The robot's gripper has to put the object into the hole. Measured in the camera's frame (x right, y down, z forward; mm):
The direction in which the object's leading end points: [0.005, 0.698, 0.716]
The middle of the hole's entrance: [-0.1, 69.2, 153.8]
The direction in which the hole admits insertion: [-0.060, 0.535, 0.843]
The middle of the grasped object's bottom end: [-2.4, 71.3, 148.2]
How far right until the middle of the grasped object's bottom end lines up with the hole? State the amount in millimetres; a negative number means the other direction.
2.5
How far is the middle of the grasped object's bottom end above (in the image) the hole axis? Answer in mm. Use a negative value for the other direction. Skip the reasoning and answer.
-4.9
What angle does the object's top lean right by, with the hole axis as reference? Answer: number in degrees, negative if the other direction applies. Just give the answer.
-4
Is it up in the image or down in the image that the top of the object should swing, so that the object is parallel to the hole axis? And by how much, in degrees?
12° down
